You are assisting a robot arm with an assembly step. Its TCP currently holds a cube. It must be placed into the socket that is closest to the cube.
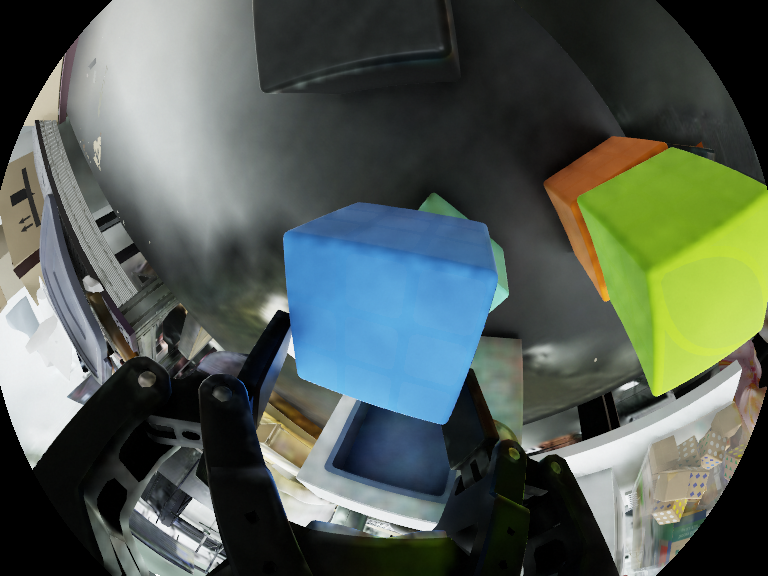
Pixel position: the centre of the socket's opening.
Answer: (400, 436)
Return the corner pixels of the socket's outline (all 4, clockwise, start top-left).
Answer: (368, 387), (464, 404), (442, 497), (328, 465)
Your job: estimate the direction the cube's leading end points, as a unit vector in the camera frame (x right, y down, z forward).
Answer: [-0.08, 0.88, 0.47]
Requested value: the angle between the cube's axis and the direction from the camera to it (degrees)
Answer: 48
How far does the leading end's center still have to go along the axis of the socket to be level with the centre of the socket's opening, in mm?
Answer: 59.6 mm
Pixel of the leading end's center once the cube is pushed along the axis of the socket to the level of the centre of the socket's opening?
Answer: (401, 425)
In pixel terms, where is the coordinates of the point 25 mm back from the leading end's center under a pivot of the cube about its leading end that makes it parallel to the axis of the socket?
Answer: (379, 310)
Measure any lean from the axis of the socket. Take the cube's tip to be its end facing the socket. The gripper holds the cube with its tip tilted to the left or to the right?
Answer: The tip is tilted to the left.
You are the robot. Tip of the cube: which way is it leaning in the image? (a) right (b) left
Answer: b
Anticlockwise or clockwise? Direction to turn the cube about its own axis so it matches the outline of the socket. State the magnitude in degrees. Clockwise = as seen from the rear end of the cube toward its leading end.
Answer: 1 deg clockwise
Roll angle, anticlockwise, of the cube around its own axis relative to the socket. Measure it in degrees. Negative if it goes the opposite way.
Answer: +1
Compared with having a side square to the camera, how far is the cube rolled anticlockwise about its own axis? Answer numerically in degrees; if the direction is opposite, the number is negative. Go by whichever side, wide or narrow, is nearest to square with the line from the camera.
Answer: -14
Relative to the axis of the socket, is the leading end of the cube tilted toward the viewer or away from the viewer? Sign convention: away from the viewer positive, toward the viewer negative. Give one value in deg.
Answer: -2
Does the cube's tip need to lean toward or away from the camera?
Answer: It needs to lean away from the camera.
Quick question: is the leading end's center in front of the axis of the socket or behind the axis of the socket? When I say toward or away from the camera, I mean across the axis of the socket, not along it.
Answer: Behind
